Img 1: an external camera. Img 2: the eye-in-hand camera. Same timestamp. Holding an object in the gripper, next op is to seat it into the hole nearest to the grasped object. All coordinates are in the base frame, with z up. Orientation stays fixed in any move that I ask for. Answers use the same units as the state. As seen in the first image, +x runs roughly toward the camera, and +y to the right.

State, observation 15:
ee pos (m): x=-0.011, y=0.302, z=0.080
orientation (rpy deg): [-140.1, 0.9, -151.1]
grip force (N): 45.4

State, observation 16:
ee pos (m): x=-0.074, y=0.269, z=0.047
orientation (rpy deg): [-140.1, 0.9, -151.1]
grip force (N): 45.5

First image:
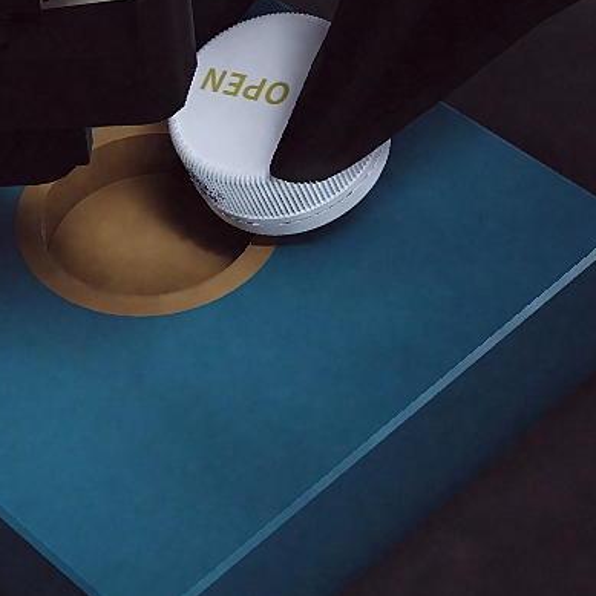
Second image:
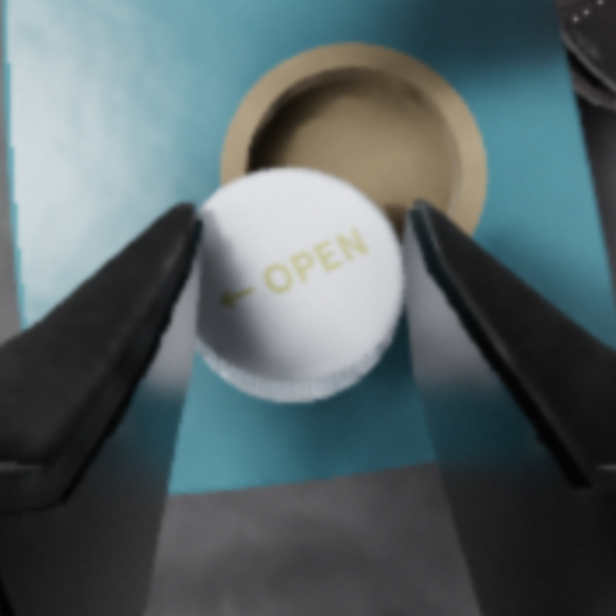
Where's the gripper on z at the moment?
0.047 m
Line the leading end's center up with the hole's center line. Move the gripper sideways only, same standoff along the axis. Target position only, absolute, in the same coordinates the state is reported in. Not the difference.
x=-0.073, y=0.247, z=0.047
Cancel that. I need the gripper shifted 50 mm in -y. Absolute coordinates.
x=-0.074, y=0.219, z=0.047
